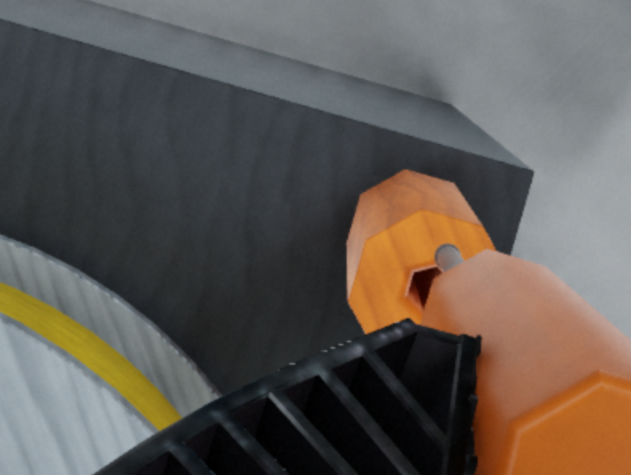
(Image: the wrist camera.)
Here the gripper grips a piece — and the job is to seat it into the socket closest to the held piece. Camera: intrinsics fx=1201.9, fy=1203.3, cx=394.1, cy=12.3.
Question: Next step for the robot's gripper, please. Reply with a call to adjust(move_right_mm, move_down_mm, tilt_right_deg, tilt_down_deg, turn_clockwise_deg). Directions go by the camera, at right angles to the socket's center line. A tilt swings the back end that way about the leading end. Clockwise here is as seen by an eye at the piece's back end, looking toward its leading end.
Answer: adjust(-1.4, 6.9, 0, 3, 0)

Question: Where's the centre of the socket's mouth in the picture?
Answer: (431, 291)

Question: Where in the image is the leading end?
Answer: (446, 255)

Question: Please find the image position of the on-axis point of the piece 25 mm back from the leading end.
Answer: (466, 286)

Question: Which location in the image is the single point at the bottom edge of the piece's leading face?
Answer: (446, 268)

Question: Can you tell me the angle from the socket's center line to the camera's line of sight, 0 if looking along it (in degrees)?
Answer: 13.6

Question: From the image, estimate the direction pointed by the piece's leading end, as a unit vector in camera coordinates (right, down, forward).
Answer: [-0.05, 0.06, 1.00]

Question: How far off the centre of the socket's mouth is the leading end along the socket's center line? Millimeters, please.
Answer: Hard to tell when looking along the axis: about 2 to 21 mm. A side view would help.
